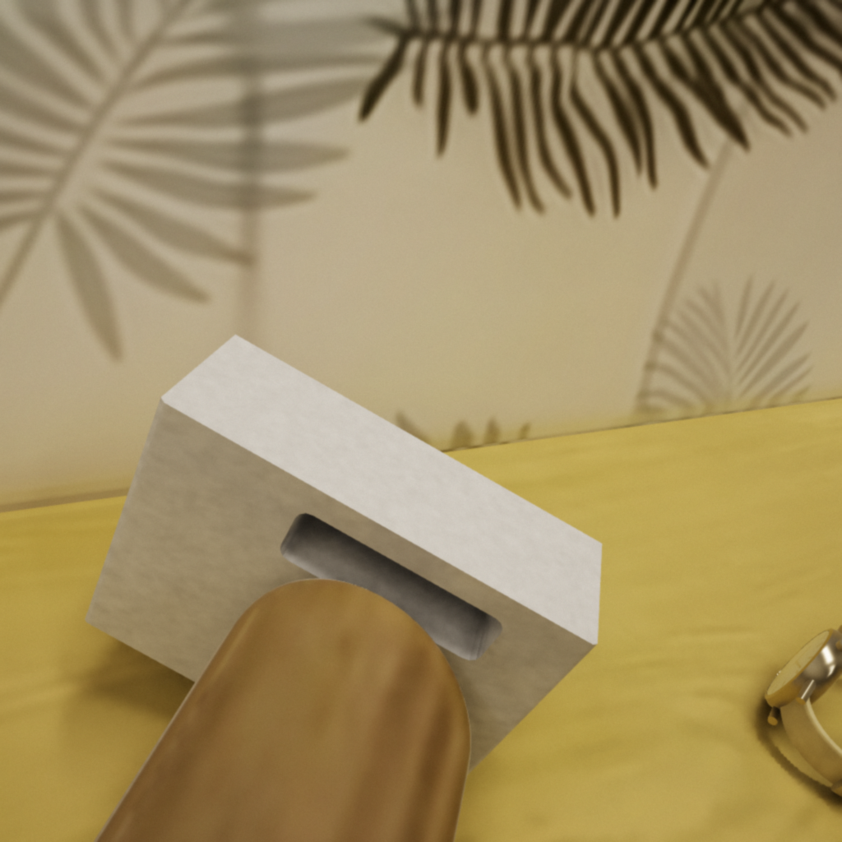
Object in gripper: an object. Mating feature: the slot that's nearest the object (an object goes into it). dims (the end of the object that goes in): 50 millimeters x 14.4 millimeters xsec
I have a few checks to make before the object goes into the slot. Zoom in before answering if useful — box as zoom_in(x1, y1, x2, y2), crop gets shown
zoom_in(150, 372, 620, 842)
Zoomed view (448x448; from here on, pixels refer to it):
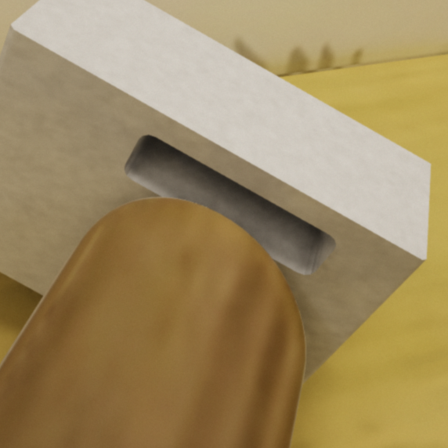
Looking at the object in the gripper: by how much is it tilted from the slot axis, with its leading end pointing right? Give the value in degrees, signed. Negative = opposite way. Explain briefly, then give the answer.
Leading end at (218, 233)
30 mm back along its center line: (174, 343)
If it were straight, that would be at (172, 346)
The difference has a component of 0.7 px right
At about 5.4 px/mm, that's 0.7 / 5.4 = 0.1 mm
Its rear end leans asin(0.1 / 30) = 0° that way
Final answer: 0
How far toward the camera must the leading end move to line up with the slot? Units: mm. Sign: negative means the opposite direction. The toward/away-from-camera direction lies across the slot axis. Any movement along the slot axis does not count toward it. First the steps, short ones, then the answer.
Leading end at (218, 233), slot at (228, 206)
Gap along the axis ≈ 6.9 mm
Pushed straight in, it lands at (226, 212)
Its miss has a component of 6.1 px away from the camera
Scale that way ≈ 3.18 px/mm
Offset = 6.1 / 3.18 = 1.9 mm
Final answer: 1.9
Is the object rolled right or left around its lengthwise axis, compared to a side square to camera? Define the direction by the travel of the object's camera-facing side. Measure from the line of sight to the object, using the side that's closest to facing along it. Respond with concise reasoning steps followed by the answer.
Across its leading end, its midline runs from (185, 212) to (250, 254)
Square to the camera, that would run from (181, 218) to (254, 248)
So it's rolled about 15° right
Final answer: right
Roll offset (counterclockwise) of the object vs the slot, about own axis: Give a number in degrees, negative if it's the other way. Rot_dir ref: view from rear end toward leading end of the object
-6
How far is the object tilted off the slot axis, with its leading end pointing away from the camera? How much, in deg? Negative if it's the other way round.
2
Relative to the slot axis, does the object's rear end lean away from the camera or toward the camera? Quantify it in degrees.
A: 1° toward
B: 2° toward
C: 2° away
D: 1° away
B
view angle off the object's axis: 45°
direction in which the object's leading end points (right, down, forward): [0.22, -0.45, 0.86]
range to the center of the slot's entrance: 16.6 cm
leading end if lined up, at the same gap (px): (220, 227)
